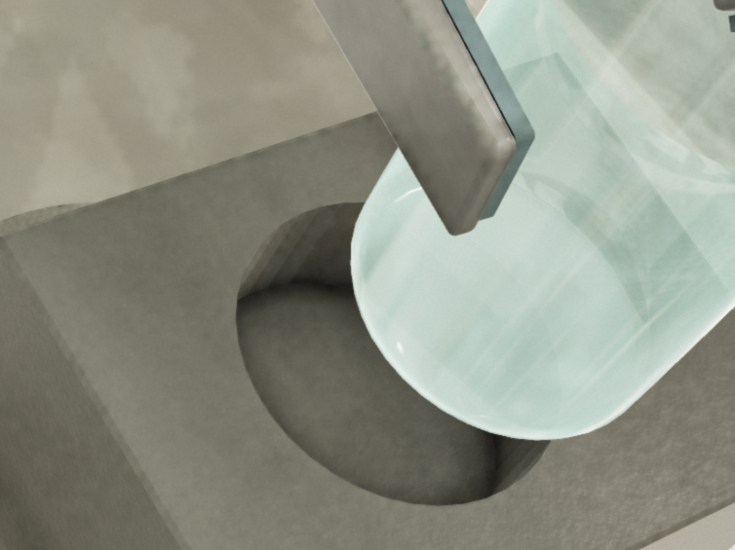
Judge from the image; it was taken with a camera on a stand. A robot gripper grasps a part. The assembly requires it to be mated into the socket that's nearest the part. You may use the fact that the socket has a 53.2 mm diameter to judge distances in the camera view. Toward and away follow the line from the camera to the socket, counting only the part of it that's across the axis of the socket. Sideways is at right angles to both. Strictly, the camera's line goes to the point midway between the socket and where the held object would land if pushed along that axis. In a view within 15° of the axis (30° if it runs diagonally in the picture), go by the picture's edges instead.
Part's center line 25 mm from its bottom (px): (569, 212)

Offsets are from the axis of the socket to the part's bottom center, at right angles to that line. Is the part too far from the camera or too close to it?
Too far from the camera, by 15.3 mm.
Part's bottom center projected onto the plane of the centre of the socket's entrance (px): (485, 318)
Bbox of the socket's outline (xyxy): [236, 202, 560, 505]

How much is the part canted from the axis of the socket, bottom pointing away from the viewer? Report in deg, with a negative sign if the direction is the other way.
-1
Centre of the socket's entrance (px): (401, 348)
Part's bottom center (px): (496, 303)
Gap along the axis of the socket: 4.3 mm
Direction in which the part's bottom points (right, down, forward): [-0.34, 0.53, 0.78]
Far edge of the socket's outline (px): (482, 248)

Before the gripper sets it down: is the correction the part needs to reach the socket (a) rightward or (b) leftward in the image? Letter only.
b
